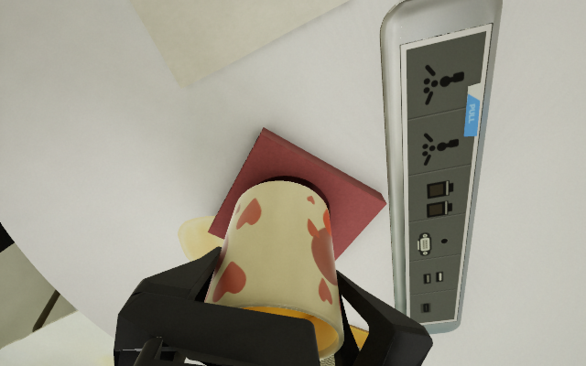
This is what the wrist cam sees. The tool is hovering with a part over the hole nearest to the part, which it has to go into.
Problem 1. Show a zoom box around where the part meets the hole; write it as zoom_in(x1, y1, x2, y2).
zoom_in(170, 100, 430, 360)
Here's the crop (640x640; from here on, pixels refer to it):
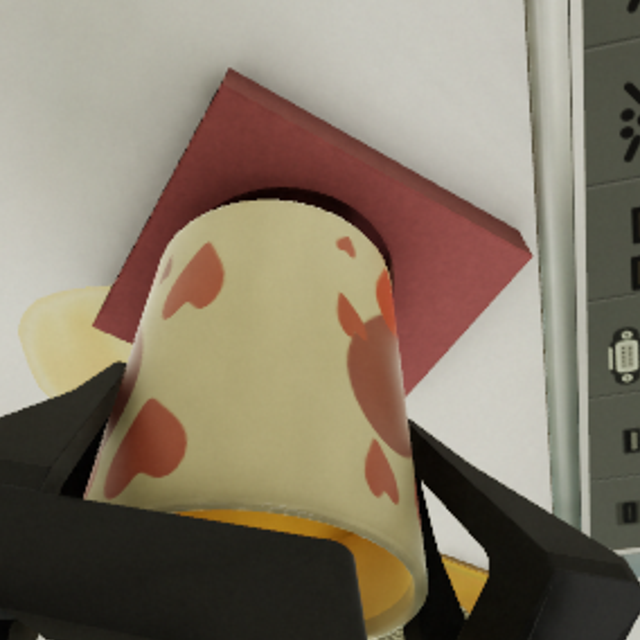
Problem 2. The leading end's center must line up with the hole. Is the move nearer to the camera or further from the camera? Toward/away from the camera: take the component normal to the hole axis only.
Further
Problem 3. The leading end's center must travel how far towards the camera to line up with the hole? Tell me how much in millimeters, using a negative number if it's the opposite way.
-8.2
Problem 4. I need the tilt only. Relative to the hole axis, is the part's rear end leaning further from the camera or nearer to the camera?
Further
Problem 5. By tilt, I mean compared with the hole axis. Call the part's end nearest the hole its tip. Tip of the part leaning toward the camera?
Yes
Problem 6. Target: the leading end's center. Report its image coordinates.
(274, 286)
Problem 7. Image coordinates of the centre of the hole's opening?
(285, 284)
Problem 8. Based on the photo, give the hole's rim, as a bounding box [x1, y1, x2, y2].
[176, 187, 393, 367]
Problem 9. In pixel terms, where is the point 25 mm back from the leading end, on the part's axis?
(269, 342)
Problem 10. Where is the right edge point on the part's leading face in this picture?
(386, 295)
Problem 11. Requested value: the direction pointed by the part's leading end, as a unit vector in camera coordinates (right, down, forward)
[0.03, -0.62, 0.79]
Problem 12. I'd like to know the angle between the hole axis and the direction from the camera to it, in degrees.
35
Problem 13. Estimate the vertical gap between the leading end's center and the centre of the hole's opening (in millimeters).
13.2
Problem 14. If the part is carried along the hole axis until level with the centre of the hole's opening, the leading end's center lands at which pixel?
(276, 265)
